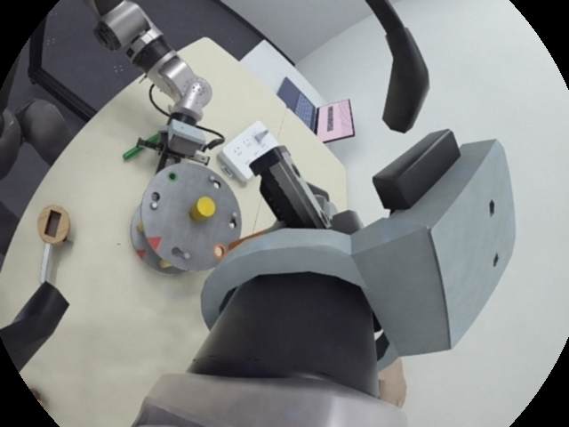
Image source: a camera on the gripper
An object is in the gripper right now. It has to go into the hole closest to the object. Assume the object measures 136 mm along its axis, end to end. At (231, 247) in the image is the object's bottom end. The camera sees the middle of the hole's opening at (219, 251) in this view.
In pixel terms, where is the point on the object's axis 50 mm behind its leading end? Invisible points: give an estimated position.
(258, 238)
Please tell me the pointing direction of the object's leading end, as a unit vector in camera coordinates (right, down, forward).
[-0.71, 0.30, 0.64]
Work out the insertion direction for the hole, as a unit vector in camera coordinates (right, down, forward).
[-0.71, 0.28, 0.64]
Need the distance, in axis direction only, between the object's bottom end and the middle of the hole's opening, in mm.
19.6 mm
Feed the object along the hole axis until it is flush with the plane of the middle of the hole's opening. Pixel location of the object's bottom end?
(222, 250)
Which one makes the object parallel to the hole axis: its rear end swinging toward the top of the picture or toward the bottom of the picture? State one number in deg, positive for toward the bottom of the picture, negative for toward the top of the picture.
1.4
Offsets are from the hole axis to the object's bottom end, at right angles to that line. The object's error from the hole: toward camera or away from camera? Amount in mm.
Away from camera, 4.4 mm.
